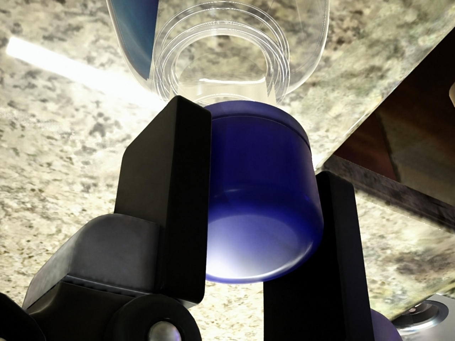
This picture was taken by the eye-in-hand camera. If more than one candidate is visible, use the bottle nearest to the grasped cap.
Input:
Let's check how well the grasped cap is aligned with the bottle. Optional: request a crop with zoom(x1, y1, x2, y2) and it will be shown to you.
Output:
zoom(130, 20, 410, 300)
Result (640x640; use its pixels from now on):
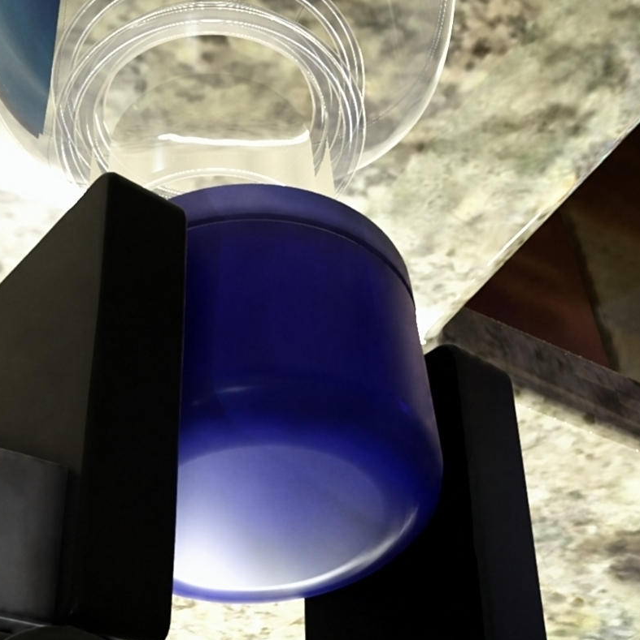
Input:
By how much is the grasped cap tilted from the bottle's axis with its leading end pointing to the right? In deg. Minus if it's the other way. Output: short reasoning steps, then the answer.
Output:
Leading end at [243, 310]
20 mm back along its center line: [256, 487]
If it were straight, that would be at [252, 487]
The difference has a component of 4.0 px to the right
At about 12.39 px/mm, that's 4.0 / 12.39 = 0.3 mm
Its rear end leans asin(0.3 / 20) = 1° that way, so its leading end points to the left
So: -1
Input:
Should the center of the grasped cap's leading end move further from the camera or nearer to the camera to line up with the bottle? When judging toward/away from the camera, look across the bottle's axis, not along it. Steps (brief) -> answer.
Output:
Leading end at [243, 310], bottle at [213, 261]
Gap along the axis ≈ 8.9 mm
Pushed straight on, it lands at [239, 244]
Its miss has a component of 15.5 px nearer to the camera
Scale that way ≈ 7.51 px/mm
Offset = 15.5 / 7.51 = 2.1 mm
So: Further
